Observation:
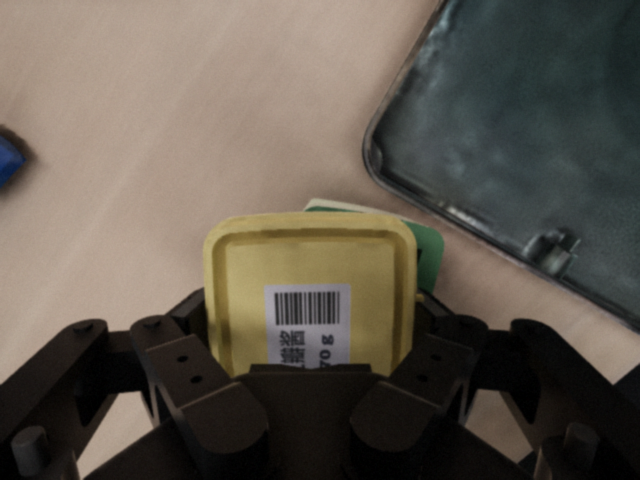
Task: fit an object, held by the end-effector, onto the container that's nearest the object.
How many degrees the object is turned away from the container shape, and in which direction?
11° counterclockwise

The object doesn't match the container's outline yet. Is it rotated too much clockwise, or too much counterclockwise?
It's rotated too much counterclockwise.

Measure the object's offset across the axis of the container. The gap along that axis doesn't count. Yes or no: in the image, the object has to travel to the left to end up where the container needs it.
No

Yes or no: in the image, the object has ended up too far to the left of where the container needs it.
Yes

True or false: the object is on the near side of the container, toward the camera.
True

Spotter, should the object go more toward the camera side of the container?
No

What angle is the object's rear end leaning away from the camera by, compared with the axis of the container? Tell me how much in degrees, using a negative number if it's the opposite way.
-1

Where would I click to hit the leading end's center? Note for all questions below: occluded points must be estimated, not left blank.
[316, 330]

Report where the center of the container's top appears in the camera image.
[355, 301]

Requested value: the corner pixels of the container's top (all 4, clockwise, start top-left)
[295, 200], [452, 227], [405, 387], [268, 368]

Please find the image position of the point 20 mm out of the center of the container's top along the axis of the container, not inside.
[361, 323]

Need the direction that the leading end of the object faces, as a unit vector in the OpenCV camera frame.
[-0.03, -0.27, 0.96]

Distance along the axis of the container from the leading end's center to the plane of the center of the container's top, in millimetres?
32.5 mm

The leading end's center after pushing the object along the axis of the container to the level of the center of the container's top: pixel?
[315, 292]
